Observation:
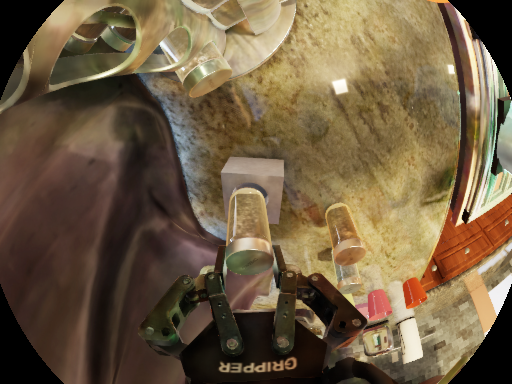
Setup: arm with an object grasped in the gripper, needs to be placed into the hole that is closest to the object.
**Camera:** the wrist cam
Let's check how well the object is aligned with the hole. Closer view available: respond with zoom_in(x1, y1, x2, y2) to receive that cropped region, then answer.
zoom_in(200, 140, 350, 290)
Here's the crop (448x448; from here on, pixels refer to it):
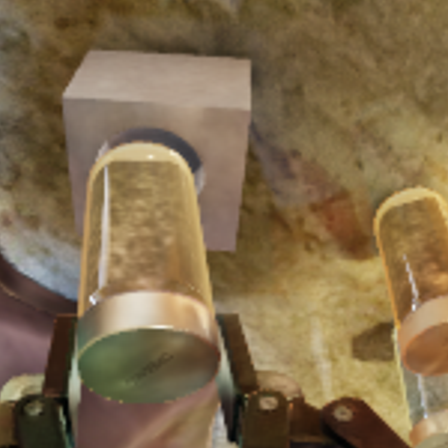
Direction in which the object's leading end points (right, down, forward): [-0.06, -0.57, 0.82]
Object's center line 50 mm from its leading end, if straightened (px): (118, 268)
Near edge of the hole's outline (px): (161, 129)
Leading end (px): (140, 182)
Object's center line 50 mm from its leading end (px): (143, 270)
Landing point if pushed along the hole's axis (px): (142, 175)
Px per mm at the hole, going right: 2.4
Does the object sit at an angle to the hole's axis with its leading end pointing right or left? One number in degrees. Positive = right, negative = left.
-10.2
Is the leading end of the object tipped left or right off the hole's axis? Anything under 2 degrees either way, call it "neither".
Left
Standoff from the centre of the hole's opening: 5 mm
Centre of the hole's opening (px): (149, 173)
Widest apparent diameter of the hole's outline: 109 px
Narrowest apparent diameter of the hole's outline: 87 px
